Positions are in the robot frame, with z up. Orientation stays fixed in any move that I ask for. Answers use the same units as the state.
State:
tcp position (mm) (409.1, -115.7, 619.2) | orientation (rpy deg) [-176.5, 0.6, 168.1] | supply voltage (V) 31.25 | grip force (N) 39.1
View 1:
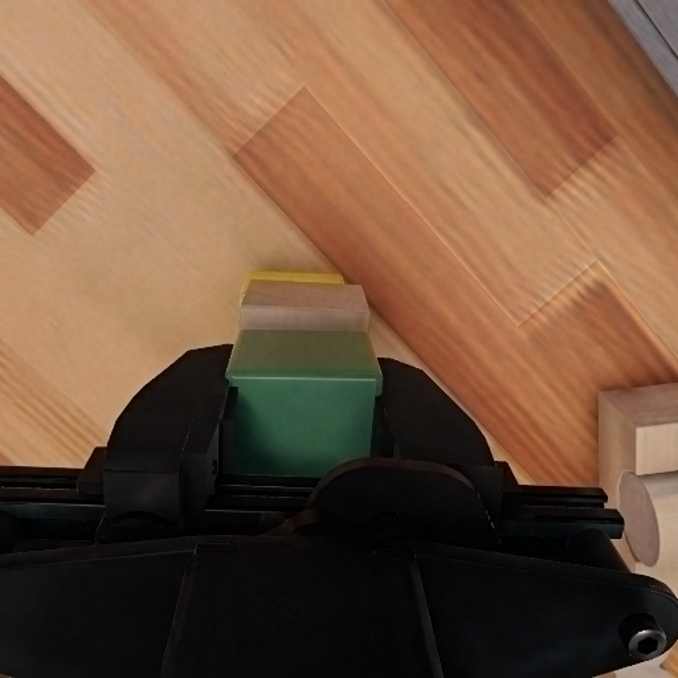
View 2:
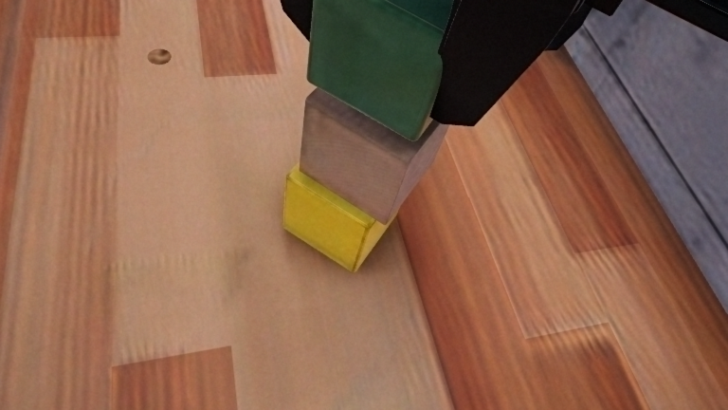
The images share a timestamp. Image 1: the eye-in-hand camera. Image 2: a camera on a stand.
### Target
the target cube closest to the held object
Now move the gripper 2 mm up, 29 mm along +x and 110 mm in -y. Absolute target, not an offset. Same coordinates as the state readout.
(438.1, -225.7, 621.2)
